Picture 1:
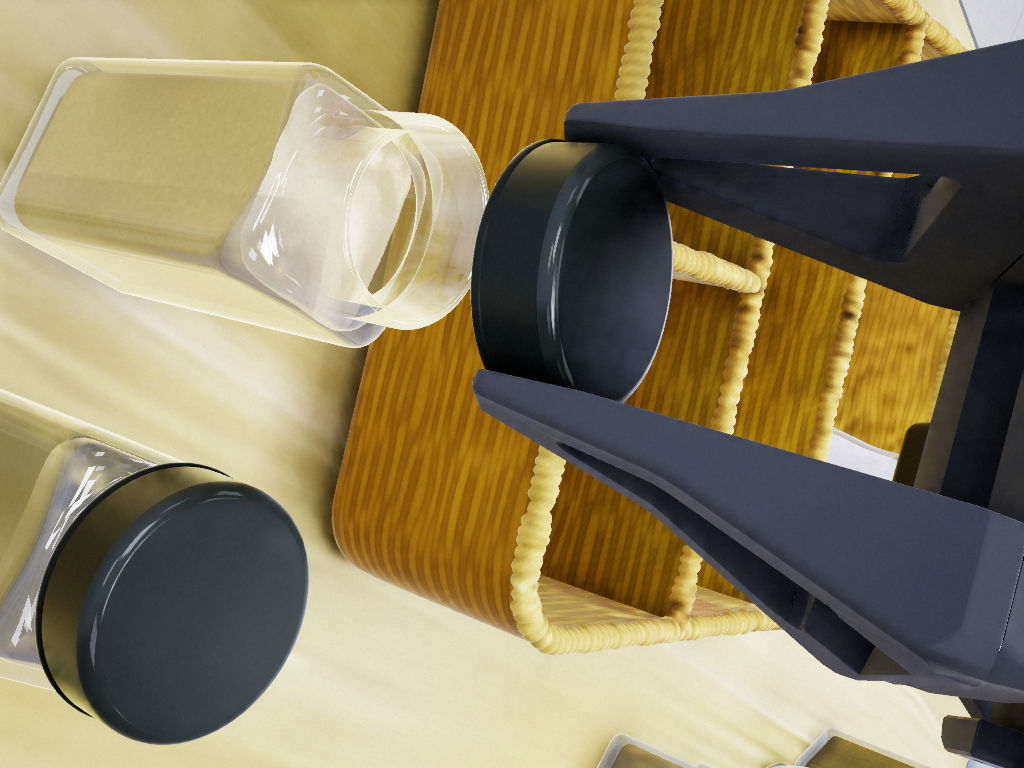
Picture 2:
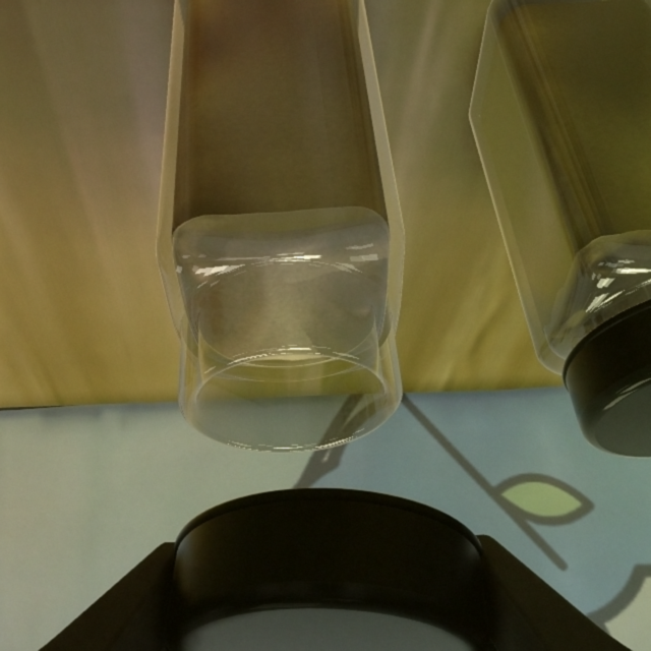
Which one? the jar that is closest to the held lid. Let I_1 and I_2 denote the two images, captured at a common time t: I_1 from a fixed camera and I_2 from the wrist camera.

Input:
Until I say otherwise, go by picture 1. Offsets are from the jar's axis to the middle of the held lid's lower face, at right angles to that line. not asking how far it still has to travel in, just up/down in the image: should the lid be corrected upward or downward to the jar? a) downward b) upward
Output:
b

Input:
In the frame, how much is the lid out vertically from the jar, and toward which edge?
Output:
5 mm, toward the bottom edge

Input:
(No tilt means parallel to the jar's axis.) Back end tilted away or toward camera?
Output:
away

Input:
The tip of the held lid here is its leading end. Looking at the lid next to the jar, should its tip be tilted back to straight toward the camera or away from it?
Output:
Its tip should be tilted back away from the camera.

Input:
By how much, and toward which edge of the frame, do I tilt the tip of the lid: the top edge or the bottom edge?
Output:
3.5° toward the top edge

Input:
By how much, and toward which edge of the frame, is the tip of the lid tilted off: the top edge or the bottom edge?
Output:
3.5° toward the bottom edge

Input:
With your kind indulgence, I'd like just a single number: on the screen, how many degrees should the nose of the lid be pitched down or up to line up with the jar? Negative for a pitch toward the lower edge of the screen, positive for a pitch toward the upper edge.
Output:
+3.5°

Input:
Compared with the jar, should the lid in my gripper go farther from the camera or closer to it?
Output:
It should go closer to the camera.

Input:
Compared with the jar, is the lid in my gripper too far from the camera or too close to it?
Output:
It's too far from the camera.

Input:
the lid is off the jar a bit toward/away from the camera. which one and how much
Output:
away, 3 mm
